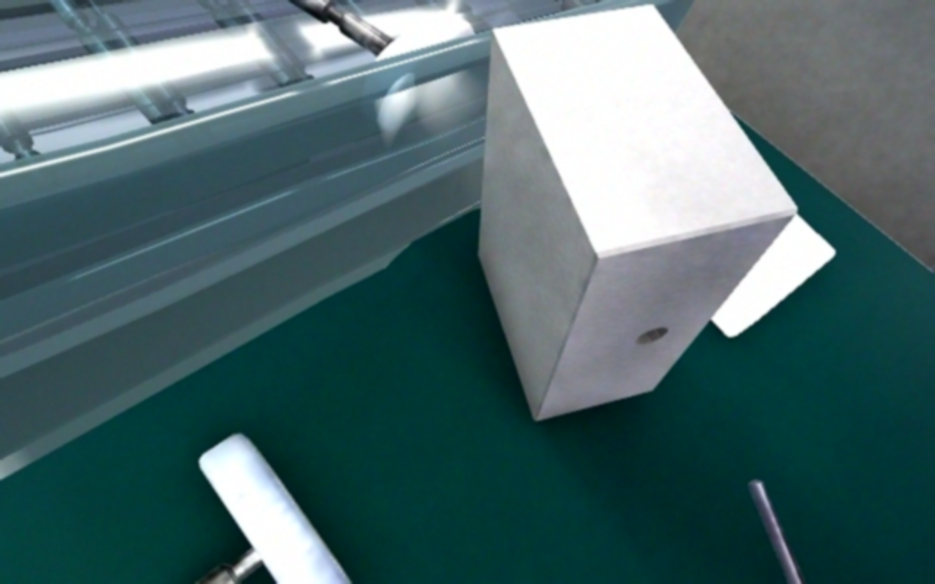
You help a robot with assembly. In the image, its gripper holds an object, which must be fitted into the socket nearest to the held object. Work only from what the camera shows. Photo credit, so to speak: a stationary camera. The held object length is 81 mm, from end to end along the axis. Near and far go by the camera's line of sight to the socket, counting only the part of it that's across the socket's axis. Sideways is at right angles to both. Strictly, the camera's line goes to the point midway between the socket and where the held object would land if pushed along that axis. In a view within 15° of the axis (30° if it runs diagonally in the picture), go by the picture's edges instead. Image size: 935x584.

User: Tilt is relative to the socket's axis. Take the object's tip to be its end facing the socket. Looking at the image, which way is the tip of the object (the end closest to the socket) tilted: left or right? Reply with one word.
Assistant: right

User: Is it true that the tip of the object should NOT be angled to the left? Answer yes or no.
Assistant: no

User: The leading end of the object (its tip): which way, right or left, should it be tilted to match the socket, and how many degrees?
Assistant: Left, 4°

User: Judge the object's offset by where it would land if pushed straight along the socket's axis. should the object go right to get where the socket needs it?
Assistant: no

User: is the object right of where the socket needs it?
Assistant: yes

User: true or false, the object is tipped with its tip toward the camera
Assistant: true
